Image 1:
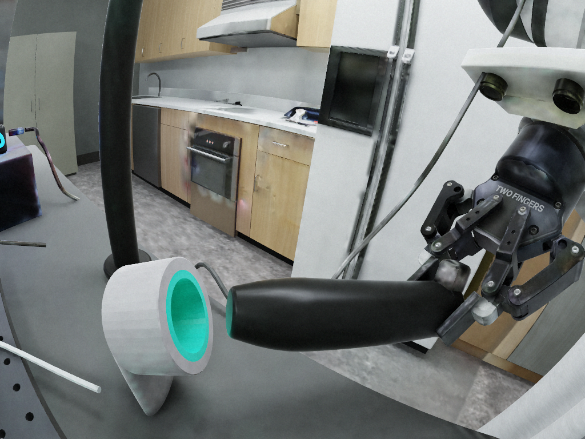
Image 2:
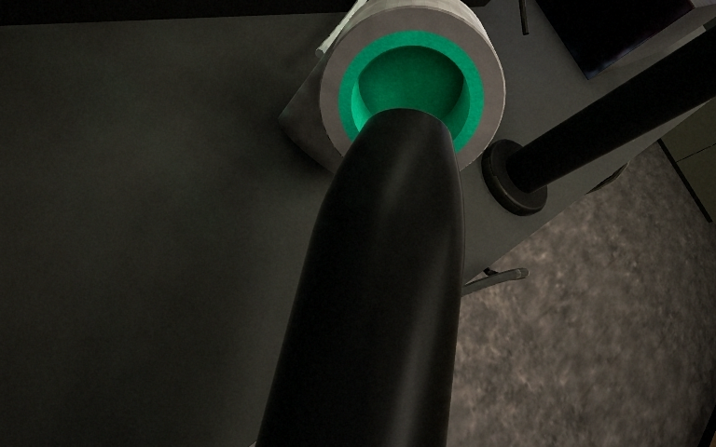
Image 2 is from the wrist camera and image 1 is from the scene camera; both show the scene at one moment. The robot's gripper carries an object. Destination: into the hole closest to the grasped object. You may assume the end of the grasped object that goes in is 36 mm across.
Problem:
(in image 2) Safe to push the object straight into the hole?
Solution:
No. Swing the object's tail end 7° right and 28° toward the camera, pivoting on its leading end. Then push it straight in.
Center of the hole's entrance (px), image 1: (190, 315)
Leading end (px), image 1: (228, 311)
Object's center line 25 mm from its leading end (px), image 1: (278, 314)
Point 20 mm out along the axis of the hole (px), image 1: (227, 311)
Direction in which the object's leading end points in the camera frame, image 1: [-0.93, -0.13, -0.33]
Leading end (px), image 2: (407, 133)
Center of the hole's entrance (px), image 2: (409, 106)
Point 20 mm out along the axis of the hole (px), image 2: (408, 133)
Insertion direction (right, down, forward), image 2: [0.10, -0.59, 0.80]
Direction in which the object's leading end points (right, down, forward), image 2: [0.19, -0.89, 0.41]
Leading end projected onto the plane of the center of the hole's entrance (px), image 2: (408, 105)
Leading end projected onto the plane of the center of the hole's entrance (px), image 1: (190, 316)
